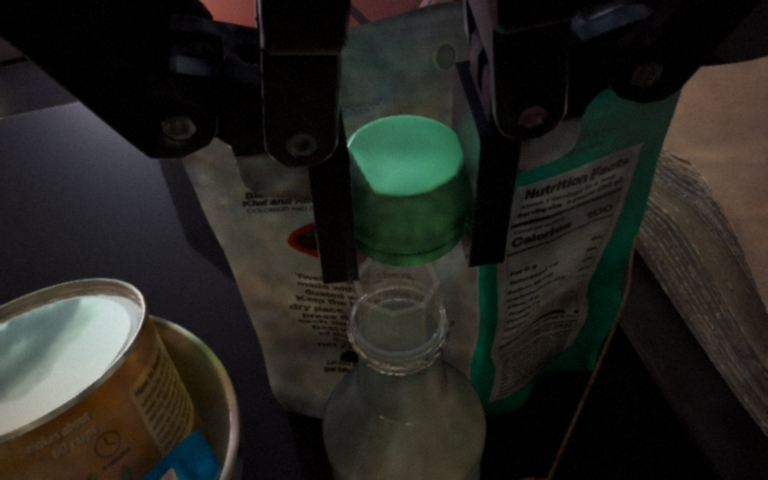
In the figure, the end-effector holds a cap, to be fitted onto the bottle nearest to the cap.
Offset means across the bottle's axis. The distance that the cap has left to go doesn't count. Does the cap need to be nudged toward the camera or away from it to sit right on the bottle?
Away from it
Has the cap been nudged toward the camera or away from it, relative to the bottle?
Toward it
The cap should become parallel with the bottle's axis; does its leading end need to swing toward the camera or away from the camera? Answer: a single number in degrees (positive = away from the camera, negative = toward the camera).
1
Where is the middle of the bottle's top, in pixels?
(396, 281)
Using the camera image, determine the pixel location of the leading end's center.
(405, 222)
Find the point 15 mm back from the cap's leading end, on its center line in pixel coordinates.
(403, 169)
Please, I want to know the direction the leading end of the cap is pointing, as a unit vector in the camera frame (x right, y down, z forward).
[0.04, 0.68, 0.73]
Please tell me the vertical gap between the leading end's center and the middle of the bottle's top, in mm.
28.0 mm
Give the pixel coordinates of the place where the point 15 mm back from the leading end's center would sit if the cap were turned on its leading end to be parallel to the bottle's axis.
(403, 169)
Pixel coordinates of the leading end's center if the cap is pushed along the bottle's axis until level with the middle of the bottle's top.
(408, 303)
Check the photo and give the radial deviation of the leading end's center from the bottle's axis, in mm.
7.5 mm
